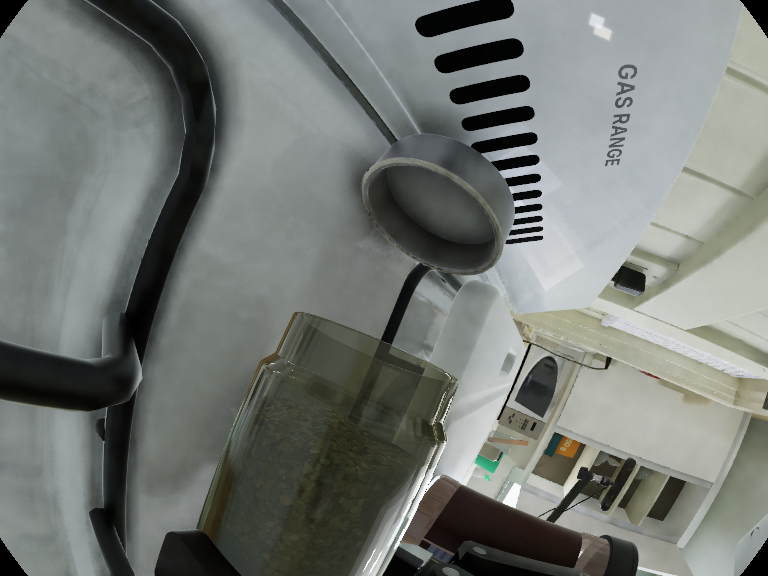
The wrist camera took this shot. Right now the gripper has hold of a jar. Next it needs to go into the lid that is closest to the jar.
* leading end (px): (375, 350)
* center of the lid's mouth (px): (427, 224)
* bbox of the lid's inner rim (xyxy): [366, 166, 494, 270]
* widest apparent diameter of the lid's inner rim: 143 px
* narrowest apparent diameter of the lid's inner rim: 81 px
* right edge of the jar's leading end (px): (455, 382)
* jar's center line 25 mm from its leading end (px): (332, 450)
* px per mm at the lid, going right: 3.5
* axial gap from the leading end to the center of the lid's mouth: 0.0389 m
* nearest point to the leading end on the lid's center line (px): (352, 339)
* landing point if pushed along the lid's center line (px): (450, 227)
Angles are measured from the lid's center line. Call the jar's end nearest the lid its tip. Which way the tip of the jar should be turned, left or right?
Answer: It should be turned to the right.
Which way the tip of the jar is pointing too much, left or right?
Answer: It points too much to the left.
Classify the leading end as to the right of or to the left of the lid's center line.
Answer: right
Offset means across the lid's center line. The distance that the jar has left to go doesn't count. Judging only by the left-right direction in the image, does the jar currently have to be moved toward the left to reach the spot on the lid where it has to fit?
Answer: Yes
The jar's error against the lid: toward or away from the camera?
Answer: Toward
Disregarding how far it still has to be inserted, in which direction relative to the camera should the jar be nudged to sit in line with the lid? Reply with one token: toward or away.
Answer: away
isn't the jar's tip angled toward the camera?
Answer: yes
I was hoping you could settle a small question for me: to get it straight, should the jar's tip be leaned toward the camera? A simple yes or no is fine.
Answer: No
